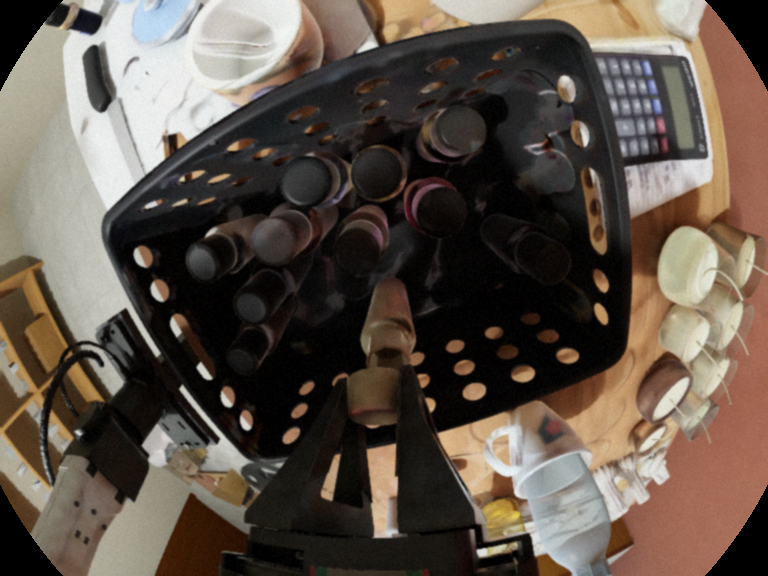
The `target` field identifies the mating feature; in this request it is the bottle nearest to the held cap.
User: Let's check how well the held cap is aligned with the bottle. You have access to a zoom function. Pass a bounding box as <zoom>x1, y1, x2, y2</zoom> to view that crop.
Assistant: <zoom>350, 330, 460, 440</zoom>
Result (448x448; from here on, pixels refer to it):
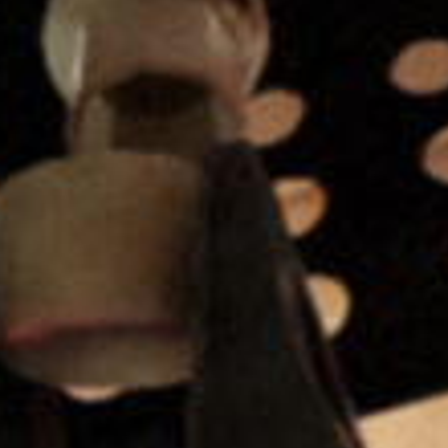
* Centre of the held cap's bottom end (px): [107, 199]
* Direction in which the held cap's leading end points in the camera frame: [-0.06, -0.73, 0.68]
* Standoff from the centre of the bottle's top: 12.6 mm
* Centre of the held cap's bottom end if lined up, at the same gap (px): [155, 199]
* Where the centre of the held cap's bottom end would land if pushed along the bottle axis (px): [110, 134]

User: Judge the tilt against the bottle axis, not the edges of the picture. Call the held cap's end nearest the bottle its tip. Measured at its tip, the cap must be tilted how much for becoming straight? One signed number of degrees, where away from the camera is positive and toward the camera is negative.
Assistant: +24°

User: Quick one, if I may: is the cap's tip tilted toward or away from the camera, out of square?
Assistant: Toward

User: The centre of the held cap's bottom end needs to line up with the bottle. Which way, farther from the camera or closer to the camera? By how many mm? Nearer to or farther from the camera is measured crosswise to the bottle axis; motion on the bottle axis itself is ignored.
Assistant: 0.2 mm closer
